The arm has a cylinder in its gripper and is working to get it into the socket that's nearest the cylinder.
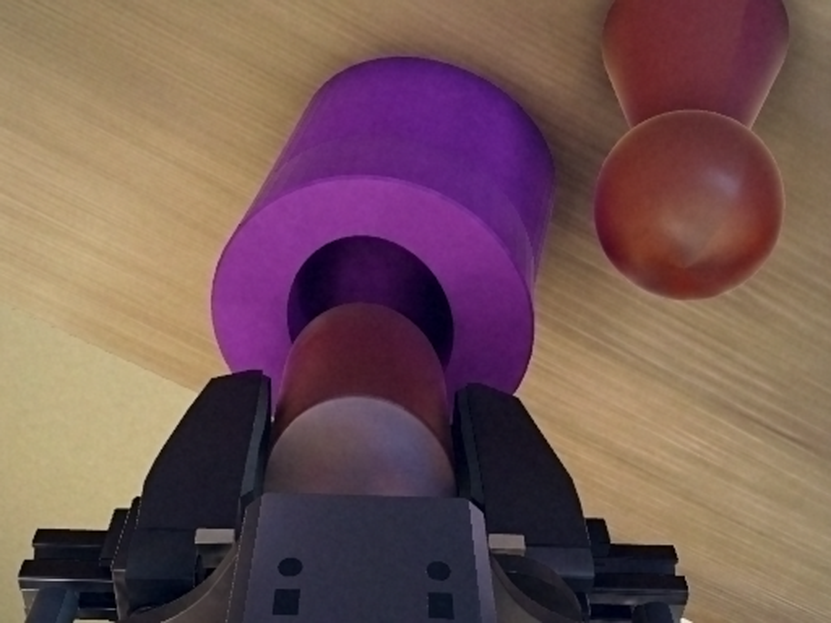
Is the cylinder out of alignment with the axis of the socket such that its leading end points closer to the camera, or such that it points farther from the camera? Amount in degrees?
Farther, 9°

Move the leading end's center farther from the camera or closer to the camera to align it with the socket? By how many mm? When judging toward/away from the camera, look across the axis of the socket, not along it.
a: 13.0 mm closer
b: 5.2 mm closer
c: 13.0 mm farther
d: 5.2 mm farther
a

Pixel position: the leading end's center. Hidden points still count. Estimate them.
(364, 393)

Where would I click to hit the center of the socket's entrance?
(370, 328)

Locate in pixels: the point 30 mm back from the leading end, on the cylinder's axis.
(361, 471)

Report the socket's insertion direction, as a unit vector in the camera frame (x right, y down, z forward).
[0.11, -0.50, 0.86]

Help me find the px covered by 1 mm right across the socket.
4.8

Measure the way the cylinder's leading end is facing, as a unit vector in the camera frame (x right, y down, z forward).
[-0.03, -0.40, 0.92]

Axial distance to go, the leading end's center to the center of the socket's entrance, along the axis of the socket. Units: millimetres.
4.9 mm
